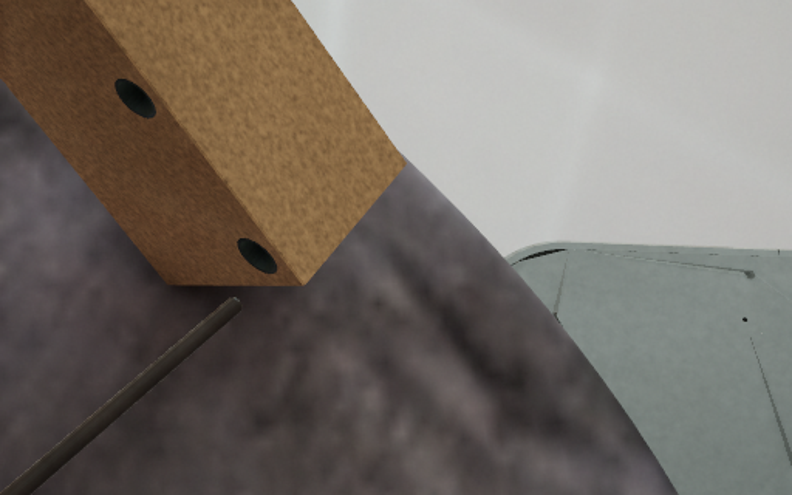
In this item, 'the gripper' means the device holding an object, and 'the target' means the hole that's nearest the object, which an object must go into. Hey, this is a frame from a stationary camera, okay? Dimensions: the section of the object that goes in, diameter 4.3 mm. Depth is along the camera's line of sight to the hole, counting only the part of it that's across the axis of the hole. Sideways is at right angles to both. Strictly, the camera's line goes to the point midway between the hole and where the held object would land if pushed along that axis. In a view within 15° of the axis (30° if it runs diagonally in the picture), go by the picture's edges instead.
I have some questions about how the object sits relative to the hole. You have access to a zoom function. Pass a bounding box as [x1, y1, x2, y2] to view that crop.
[140, 180, 370, 410]
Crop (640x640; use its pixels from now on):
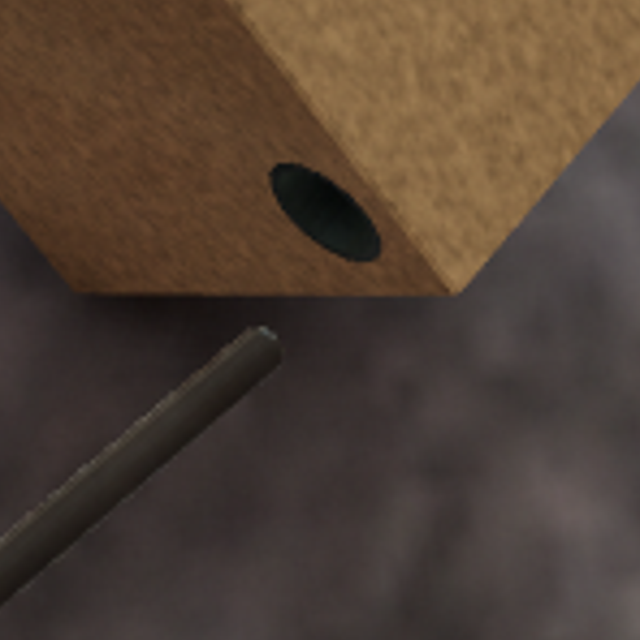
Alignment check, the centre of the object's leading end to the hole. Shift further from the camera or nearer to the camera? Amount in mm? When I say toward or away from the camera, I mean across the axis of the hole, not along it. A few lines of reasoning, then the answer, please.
Leading end at [272, 340], hole at [325, 213]
Gap along the axis ≈ 13.9 mm
Pushed straight in, it lands at [373, 224]
Its miss has a component of 22.9 px nearer to the camera
Scale that way ≈ 5.15 px/mm
Offset = 22.9 / 5.15 = 4.4 mm
Final answer: Further, 4.4 mm
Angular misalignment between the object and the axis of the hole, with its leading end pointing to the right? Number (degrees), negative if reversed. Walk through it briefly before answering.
Leading end at [272, 340]
20 mm back along its center line: [91, 495]
If it were straight, that would be at [122, 514]
The difference has a component of 35.6 px to the left
At about 12.52 px/mm, that's 35.6 / 12.52 = 2.8 mm
Its tail end leans asin(2.8 / 20) = 8° that way, so its leading end points to the right
Final answer: 8
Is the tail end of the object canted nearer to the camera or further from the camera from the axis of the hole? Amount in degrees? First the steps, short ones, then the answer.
If it were straight, the object would be seen about 66° from end-on
It's seen about 72° from end-on
Its tail end leans 72 - 66 = 6° further from the camera, so its leading end points nearer to the camera
Final answer: Further, 6 deg
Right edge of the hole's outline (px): [369, 251]
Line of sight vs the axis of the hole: 65 deg
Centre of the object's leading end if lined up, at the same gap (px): [224, 328]
